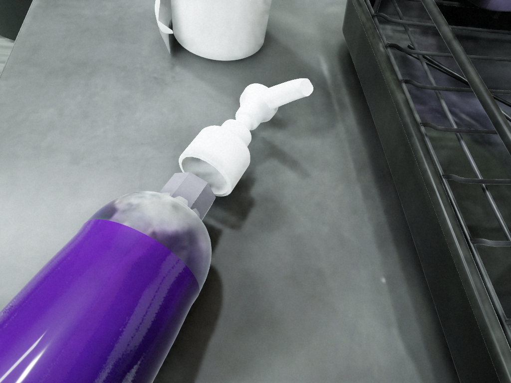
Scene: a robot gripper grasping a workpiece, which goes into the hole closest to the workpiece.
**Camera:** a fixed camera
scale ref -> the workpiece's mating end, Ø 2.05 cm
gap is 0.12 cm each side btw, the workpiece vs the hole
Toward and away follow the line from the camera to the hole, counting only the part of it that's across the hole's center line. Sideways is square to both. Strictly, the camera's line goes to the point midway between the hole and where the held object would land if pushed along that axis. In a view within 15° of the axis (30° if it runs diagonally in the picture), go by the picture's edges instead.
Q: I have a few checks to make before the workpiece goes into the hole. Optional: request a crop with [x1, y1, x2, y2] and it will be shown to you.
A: [0, 80, 250, 330]
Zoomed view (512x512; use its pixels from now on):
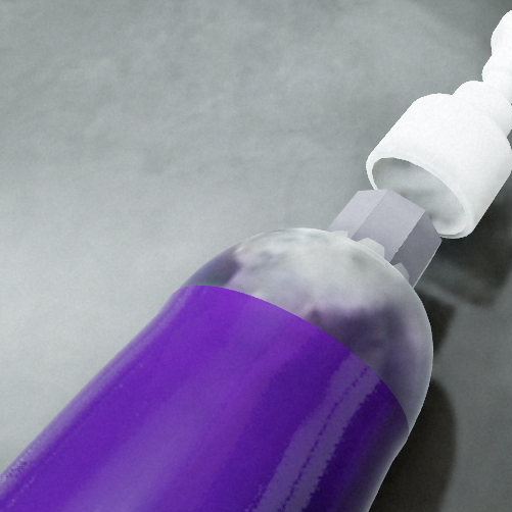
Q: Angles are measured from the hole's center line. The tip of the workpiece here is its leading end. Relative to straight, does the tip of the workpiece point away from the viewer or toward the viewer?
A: away
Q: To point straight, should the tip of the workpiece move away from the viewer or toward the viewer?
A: toward
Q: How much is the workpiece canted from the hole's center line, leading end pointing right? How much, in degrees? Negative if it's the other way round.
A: -1
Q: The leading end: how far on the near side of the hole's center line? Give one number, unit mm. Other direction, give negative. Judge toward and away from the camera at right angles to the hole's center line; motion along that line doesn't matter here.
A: -6
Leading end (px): [395, 226]
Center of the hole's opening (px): [418, 197]
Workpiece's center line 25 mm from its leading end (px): [333, 313]
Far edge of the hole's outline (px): [404, 216]
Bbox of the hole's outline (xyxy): [371, 157, 466, 233]
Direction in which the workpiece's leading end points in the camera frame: [0.35, -0.67, 0.66]
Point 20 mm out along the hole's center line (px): [365, 269]
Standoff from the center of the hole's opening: 6 mm
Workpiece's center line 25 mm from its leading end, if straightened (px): [326, 319]
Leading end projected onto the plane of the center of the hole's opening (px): [410, 206]
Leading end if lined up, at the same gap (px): [403, 218]
